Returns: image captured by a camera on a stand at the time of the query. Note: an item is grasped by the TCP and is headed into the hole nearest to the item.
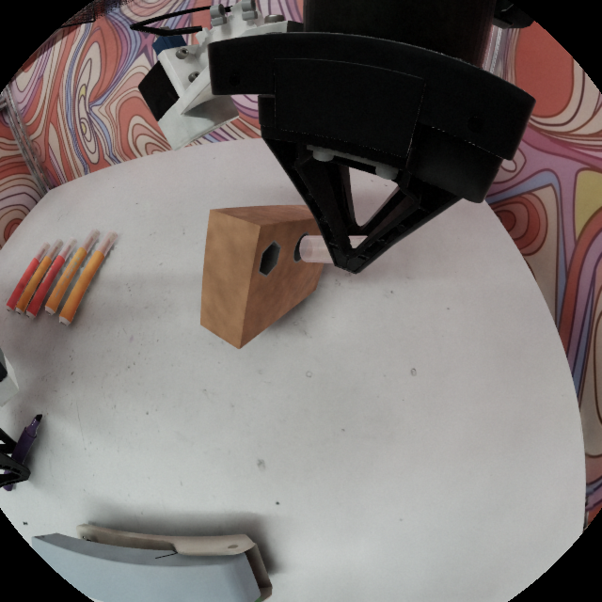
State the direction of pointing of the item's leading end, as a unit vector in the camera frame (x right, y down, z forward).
[-0.84, -0.12, 0.54]
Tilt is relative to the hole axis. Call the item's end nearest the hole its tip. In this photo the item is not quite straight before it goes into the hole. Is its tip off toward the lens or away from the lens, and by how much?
Away from the lens, 13.7°
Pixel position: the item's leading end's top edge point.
(308, 236)
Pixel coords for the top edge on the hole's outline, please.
(307, 233)
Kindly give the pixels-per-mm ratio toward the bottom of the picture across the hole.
1.7
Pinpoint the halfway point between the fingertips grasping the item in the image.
(350, 257)
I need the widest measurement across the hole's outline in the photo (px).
30 px
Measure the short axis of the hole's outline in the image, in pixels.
11 px
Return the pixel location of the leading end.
(306, 248)
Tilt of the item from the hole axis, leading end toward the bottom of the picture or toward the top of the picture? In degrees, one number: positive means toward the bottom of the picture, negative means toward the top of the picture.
17.5
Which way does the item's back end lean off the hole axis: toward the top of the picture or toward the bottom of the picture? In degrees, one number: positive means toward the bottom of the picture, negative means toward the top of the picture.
-17.5
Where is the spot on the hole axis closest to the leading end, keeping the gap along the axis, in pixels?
(306, 249)
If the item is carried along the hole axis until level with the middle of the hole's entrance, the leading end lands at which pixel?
(301, 247)
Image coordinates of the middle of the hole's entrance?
(301, 247)
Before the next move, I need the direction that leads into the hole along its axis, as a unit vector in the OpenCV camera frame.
[-0.87, -0.41, 0.29]
